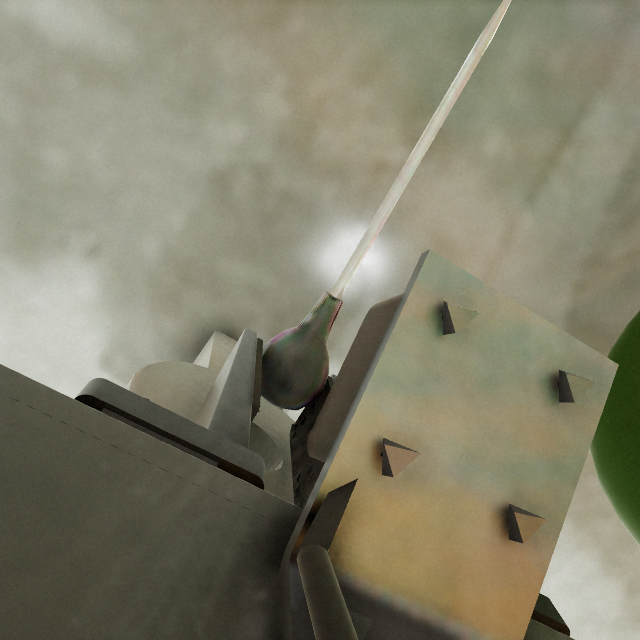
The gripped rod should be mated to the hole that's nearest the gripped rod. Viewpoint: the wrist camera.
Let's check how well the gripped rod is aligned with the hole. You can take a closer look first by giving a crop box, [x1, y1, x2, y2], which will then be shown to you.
[80, 180, 450, 550]
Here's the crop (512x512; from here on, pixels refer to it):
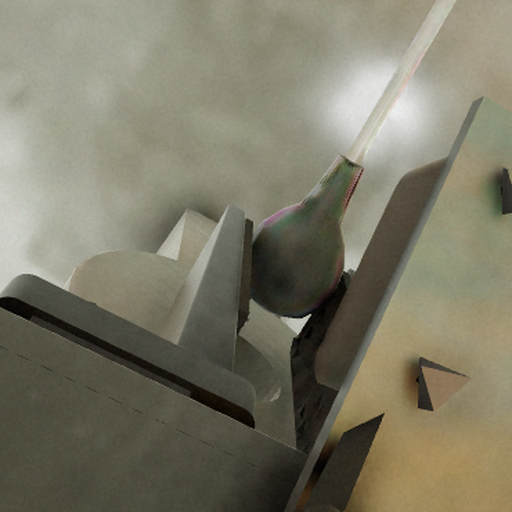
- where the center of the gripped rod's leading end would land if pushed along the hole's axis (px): [231, 354]
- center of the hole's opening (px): [231, 359]
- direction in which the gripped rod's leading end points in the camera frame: [-0.50, 0.85, 0.15]

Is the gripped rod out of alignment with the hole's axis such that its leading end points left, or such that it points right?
right
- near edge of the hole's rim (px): [215, 381]

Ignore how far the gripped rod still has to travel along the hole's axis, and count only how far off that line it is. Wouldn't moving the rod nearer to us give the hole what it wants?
Yes

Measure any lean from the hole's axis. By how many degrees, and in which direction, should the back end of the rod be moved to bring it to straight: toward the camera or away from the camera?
2°, toward the camera
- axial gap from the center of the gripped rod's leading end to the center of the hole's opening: 13.5 mm
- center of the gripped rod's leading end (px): [267, 306]
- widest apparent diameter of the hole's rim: 119 px
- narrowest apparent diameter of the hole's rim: 51 px
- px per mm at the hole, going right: 4.7
